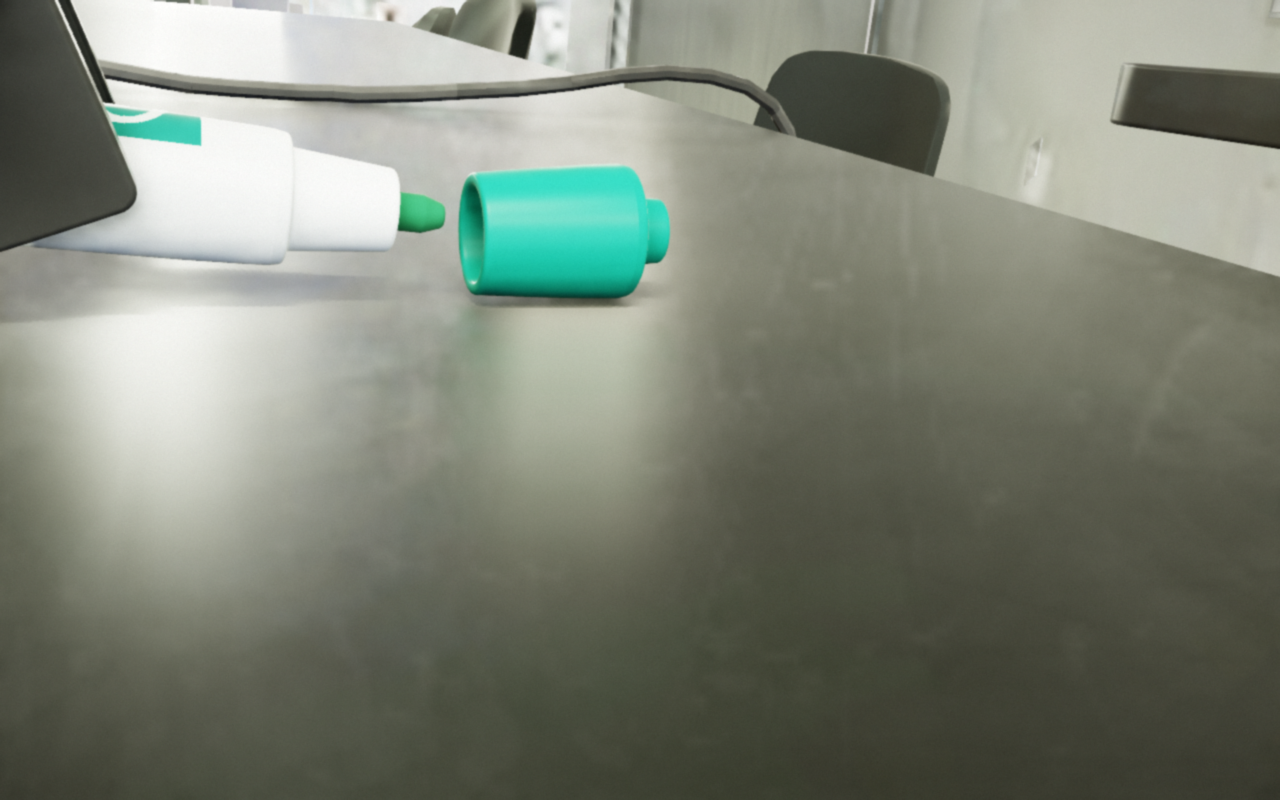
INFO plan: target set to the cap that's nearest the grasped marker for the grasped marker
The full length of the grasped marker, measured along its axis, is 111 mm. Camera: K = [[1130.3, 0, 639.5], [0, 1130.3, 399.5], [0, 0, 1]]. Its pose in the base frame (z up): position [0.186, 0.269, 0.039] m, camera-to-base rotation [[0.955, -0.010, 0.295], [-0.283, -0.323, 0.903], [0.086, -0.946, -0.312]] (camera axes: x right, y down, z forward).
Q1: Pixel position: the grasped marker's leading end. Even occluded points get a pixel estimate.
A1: (443, 216)
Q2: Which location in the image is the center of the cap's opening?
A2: (471, 234)
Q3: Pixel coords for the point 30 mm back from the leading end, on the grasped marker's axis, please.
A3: (208, 190)
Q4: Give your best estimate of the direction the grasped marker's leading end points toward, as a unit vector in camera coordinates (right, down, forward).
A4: [0.91, 0.04, 0.41]
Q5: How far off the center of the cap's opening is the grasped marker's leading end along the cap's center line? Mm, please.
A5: 4.1 mm
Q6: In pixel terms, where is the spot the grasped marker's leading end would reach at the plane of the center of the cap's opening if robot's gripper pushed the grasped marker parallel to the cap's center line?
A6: (472, 216)
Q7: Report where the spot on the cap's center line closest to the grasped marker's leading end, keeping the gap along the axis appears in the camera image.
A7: (442, 233)
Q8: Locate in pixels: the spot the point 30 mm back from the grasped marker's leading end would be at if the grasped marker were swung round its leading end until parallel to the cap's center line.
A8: (208, 210)
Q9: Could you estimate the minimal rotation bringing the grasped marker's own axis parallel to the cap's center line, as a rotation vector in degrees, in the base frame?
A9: [0, -5, 0]
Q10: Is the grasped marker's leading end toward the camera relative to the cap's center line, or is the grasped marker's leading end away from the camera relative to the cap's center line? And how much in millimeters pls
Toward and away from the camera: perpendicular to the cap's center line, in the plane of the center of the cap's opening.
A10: toward, 0.6 mm
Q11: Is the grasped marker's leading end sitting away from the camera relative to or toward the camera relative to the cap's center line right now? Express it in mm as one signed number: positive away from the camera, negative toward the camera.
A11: -0.6
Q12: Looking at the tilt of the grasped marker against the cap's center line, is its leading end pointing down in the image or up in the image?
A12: down
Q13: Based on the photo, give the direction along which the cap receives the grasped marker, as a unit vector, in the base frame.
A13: [1.00, 0.10, 0.00]
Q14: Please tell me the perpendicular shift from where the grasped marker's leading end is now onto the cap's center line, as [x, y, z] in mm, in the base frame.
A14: [0.0, 0.2, -2.4]
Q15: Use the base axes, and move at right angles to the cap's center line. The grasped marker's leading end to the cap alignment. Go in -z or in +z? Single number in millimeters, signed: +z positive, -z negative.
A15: -2.4
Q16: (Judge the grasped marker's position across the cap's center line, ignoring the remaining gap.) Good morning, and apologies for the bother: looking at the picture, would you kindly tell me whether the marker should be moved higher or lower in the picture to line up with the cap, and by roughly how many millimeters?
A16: Lower, by 2.4 mm
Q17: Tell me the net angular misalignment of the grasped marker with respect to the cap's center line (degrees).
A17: 5°
